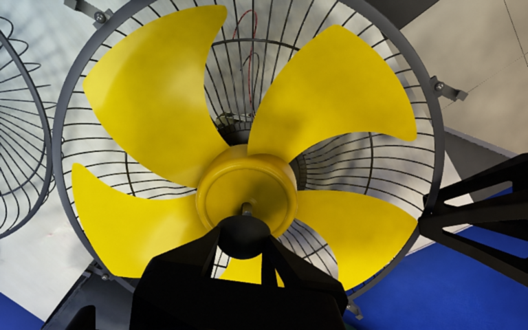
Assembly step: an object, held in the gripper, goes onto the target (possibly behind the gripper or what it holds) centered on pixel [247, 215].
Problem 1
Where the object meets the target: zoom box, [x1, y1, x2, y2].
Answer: [190, 180, 290, 280]
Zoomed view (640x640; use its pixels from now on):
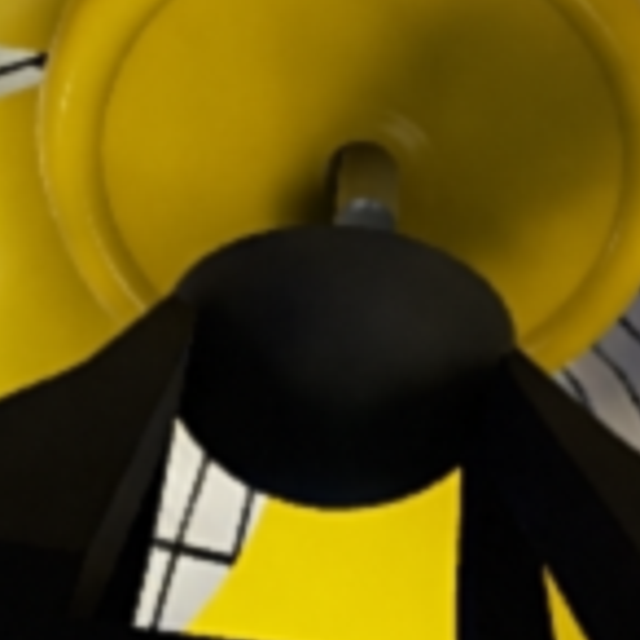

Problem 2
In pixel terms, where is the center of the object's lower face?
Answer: [340, 339]

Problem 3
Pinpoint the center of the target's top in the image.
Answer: [365, 228]

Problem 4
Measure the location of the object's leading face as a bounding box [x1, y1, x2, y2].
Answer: [163, 224, 516, 439]

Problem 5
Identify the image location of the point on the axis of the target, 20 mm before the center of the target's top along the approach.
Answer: [355, 345]

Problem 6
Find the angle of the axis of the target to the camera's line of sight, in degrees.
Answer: 34

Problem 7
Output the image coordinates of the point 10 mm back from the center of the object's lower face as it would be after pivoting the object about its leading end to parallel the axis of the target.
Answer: [334, 403]

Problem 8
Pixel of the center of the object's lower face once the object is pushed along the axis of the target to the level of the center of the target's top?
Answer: [347, 271]

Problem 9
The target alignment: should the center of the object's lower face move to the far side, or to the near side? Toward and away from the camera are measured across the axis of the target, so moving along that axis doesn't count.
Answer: Near side

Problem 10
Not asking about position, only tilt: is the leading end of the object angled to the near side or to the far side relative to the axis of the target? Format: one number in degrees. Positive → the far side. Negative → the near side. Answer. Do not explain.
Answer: -17

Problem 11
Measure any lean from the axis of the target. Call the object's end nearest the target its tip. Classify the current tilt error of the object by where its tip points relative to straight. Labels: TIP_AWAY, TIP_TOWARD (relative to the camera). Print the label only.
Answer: TIP_TOWARD
